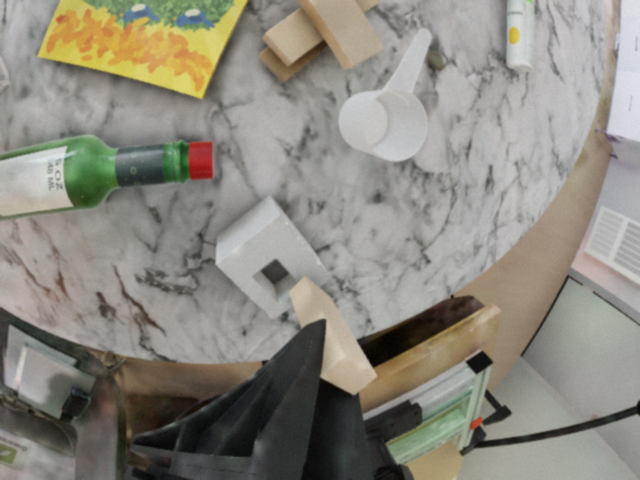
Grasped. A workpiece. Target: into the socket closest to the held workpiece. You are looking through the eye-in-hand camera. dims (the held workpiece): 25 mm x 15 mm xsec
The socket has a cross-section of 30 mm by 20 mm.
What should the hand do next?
Swing the workpiece's rear end 4 degrees away from the camera, pivoting on its leading end. Roll it 9 degrees clockwise, as seen from its rear end. Shift the workpiece 16.5 mm left and 8.9 mm towards the camera. Then slide it straight in.

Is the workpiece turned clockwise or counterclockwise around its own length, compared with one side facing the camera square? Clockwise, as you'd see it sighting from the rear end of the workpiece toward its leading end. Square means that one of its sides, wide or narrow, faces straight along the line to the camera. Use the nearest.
Counterclockwise

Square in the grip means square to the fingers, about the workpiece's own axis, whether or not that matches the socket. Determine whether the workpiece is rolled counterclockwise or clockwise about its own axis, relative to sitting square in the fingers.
Counterclockwise
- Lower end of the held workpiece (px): x=310, y=294
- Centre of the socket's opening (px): x=277, y=282
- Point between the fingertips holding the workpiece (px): x=332, y=338
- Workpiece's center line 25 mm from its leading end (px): x=320, y=316
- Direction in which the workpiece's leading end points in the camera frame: [-0.26, -0.33, 0.91]
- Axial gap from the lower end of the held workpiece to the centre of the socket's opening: 13.2 mm
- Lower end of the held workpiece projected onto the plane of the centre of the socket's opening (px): x=305, y=283
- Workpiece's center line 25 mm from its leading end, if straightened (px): x=321, y=318
